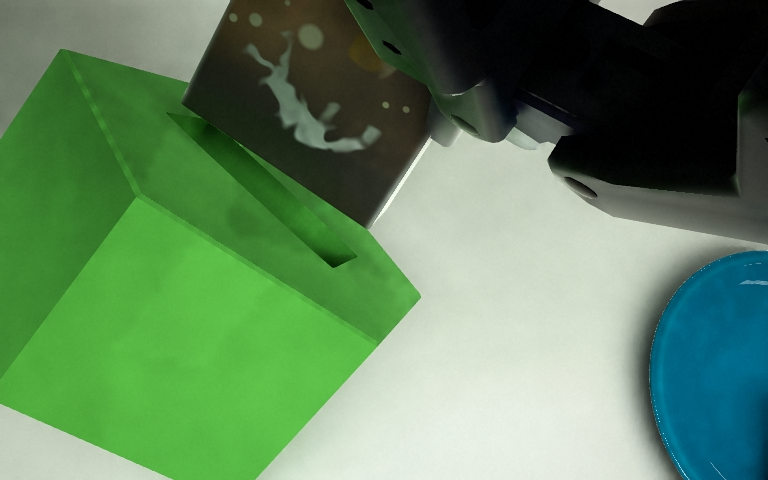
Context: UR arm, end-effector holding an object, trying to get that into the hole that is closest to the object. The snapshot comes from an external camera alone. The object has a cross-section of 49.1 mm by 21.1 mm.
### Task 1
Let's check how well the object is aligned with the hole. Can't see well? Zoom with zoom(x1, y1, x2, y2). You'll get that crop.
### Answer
zoom(120, 0, 490, 370)
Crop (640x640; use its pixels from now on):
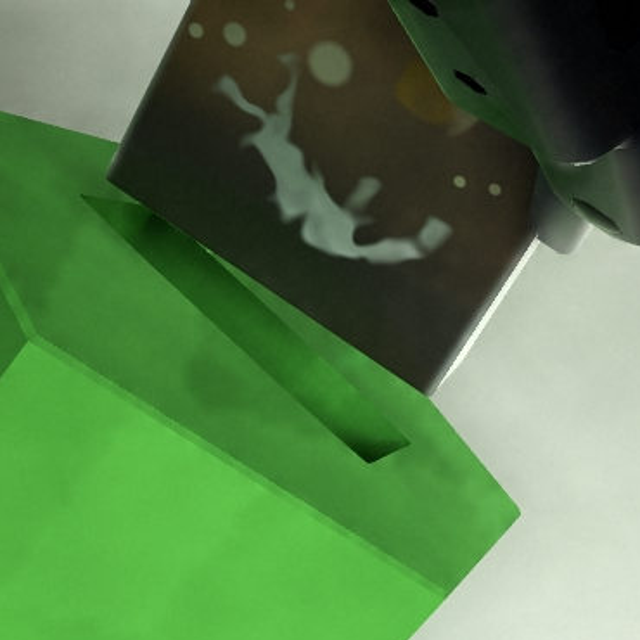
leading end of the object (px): (290, 278)
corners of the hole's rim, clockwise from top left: (73, 192), (160, 207), (414, 442), (365, 465)
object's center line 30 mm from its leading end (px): (408, 77)
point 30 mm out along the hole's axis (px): (395, 148)
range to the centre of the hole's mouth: 15.1 cm
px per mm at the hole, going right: 7.6
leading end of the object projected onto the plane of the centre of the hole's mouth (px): (253, 324)
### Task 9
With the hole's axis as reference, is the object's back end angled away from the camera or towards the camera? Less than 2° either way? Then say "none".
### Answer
towards
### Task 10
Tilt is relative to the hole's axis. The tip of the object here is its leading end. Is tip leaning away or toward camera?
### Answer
away
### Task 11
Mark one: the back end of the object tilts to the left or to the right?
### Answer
left
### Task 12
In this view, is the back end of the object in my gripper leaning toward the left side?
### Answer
Yes
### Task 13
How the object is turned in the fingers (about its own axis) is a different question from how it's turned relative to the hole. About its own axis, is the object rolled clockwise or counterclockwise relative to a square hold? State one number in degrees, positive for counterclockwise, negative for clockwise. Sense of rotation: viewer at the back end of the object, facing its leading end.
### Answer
1.4
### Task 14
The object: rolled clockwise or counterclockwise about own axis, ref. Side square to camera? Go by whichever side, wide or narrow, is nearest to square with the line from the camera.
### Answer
clockwise
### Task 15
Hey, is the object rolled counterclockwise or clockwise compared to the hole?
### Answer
counterclockwise
